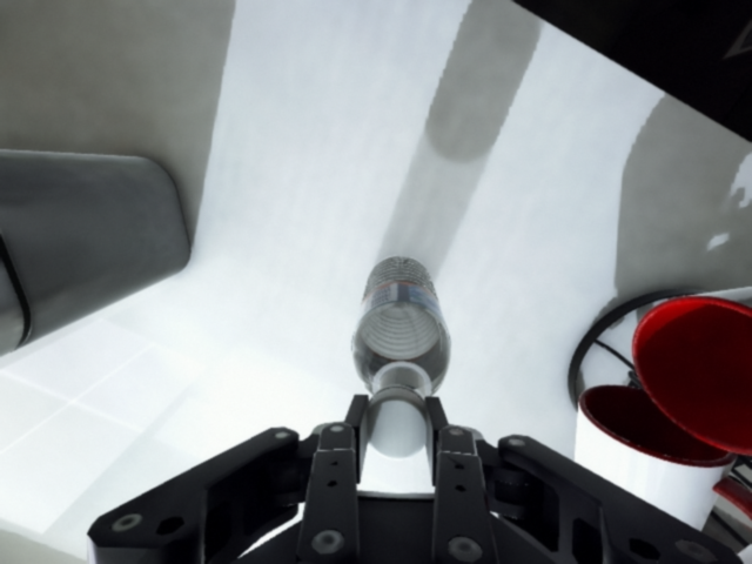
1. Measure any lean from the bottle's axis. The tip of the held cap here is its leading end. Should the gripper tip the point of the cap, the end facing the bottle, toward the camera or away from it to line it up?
Toward the camera

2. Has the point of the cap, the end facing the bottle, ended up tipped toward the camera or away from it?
Away from it

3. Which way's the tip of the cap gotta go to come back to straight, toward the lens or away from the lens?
Toward

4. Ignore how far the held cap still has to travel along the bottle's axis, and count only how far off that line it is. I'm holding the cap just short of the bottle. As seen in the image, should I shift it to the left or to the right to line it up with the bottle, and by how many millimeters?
To the right, 3 mm
